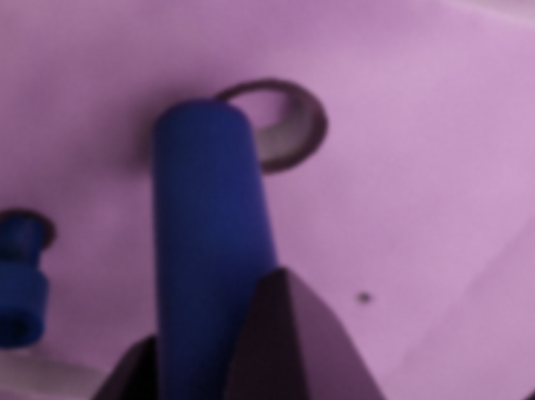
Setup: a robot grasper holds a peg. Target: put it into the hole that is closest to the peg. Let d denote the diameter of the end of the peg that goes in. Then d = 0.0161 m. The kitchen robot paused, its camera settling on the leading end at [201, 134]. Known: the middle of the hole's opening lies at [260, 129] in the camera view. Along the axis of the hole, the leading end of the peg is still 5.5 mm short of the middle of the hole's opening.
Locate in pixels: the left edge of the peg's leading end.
[150, 140]

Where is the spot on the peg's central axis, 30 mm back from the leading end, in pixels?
[221, 321]

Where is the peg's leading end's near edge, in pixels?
[194, 96]

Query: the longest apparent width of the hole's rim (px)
105 px

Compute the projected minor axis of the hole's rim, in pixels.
74 px

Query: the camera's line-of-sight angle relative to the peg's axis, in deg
47°

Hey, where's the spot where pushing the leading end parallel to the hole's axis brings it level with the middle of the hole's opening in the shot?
[198, 108]

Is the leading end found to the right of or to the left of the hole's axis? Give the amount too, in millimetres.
left, 9.6 mm

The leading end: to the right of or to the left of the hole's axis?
left

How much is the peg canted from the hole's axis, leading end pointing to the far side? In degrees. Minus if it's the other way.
0

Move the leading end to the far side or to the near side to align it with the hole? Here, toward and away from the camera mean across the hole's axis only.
far side

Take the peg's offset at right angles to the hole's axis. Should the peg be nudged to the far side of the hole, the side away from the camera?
Yes
